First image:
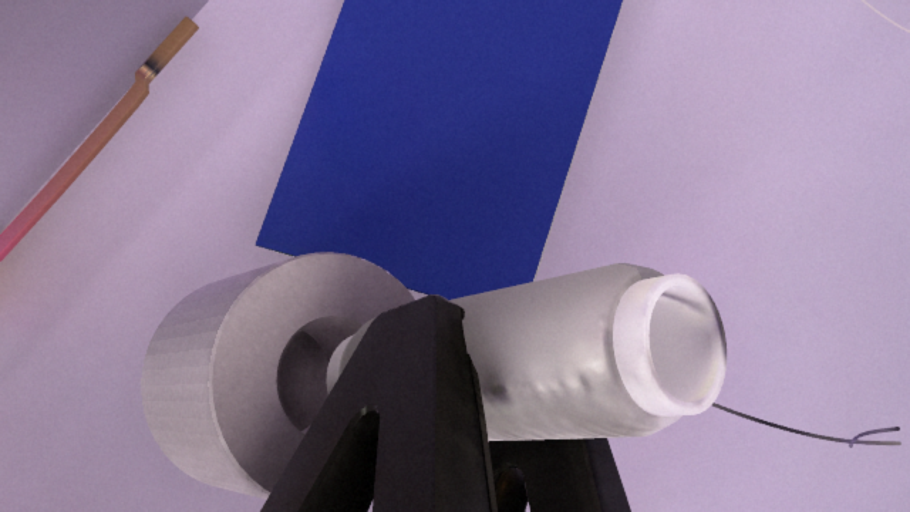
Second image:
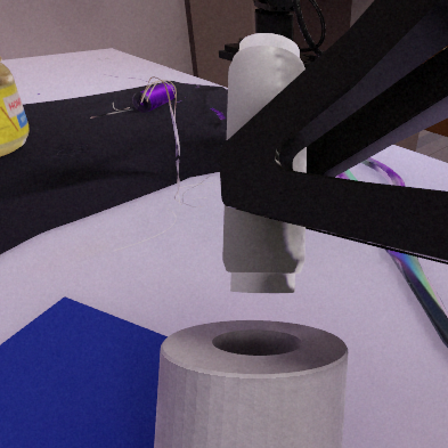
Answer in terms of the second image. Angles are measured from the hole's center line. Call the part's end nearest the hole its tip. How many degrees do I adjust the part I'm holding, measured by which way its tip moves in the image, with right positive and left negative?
-2°
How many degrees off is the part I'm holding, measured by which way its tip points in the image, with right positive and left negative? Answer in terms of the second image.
2°
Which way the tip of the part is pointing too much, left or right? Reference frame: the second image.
It points too much to the right.
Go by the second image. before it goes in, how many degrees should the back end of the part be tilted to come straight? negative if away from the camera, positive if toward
+6°
